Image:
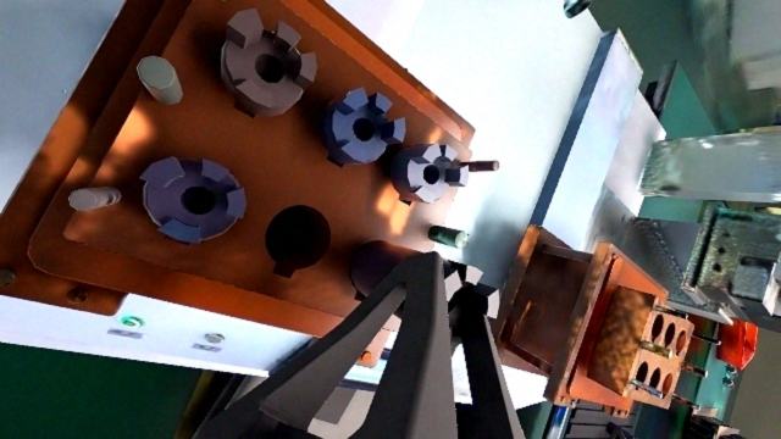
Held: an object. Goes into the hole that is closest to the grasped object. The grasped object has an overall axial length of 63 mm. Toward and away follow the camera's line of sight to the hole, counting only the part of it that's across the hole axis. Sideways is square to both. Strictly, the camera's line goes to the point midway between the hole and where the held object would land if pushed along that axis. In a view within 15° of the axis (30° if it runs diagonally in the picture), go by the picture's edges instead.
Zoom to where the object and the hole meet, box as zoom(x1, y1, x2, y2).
zoom(280, 200, 510, 430)
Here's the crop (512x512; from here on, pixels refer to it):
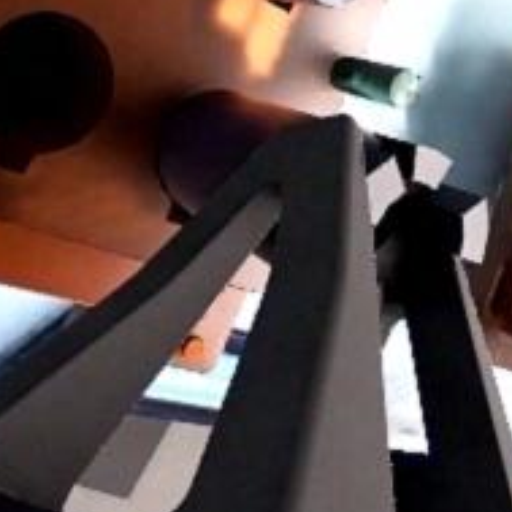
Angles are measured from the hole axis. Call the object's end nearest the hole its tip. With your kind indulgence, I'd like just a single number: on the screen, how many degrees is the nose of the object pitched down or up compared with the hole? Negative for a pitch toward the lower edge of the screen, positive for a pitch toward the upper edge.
-2°
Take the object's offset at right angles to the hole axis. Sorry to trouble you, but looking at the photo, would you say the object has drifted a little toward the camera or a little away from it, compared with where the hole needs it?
toward
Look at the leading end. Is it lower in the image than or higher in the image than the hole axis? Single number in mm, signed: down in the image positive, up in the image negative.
-2.1
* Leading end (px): [217, 152]
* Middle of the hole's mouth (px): [210, 159]
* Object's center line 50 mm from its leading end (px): [361, 218]
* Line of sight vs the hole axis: 31 degrees
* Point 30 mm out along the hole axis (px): [279, 200]
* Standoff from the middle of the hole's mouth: 6.6 mm
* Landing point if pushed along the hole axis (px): [204, 145]
